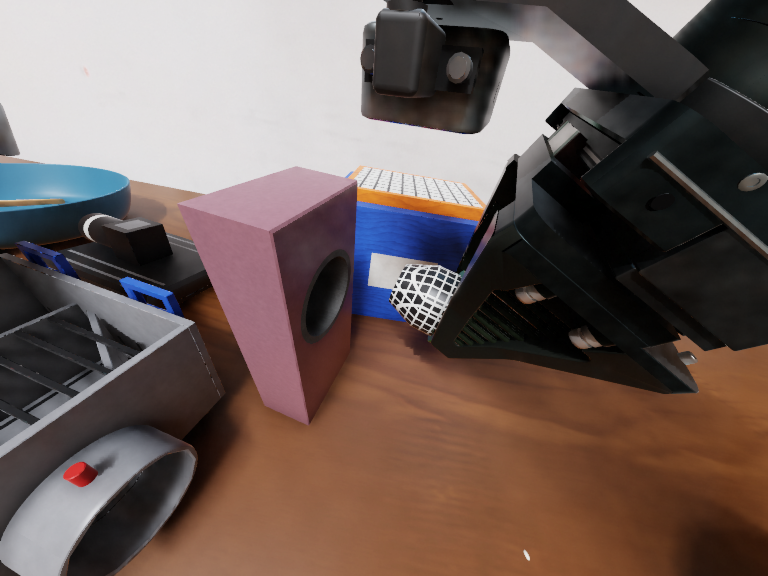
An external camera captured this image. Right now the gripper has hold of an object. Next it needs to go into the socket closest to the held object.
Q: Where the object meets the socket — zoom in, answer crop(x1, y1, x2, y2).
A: crop(270, 150, 520, 400)
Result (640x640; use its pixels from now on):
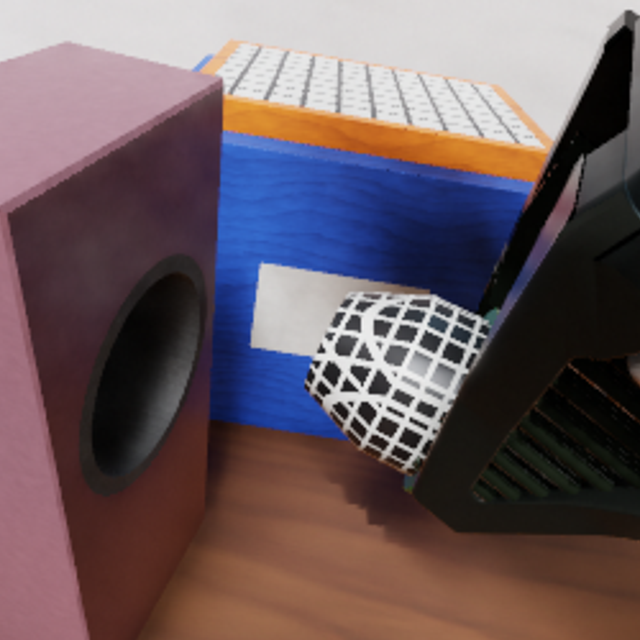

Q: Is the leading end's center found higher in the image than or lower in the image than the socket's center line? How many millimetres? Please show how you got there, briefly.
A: Leading end at (328, 340), socket at (153, 375)
Gap along the axis ≈ 30.3 mm
Pushed straight in, it lands at (208, 303)
Its miss has a component of 85.3 px up in the image
Scale that way ≈ 4.46 px/mm
Offset = 85.3 / 4.46 = 19.1 mm
Final answer: higher, 19.1 mm

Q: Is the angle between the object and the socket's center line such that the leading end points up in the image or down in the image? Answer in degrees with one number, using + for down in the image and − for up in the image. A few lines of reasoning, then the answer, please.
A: Leading end at (328, 340)
30 mm back along its center line: (447, 398)
If it were straight, that would be at (456, 379)
The difference has a component of 20.2 px down in the image
At about 4.48 px/mm, that's 20.2 / 4.48 = 4.5 mm
Its tail end leans asin(4.5 / 30) = 9° that way, so its leading end points up in the image
Final answer: -9

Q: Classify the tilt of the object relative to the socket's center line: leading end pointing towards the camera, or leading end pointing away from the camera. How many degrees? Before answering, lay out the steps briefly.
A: If it were straight, the object would be seen about 82° from end-on
It's seen about 85° from end-on
Its tail end leans 85 - 82 = 3° away from the camera, so its leading end points towards the camera
Final answer: towards, 3°

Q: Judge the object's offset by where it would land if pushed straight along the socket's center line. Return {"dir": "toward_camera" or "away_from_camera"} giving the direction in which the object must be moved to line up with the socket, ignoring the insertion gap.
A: {"dir": "toward_camera"}

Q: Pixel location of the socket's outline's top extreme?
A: (186, 274)

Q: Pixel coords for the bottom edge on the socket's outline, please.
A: (119, 476)

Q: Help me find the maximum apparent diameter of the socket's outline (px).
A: 216 px

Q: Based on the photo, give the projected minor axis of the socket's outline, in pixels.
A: 83 px

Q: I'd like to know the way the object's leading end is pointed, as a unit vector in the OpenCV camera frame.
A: [-0.89, -0.44, 0.13]

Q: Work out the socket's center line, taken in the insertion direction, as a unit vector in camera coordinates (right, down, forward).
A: [-0.94, -0.30, 0.18]

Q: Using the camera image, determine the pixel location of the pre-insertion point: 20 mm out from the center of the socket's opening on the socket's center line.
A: (241, 405)
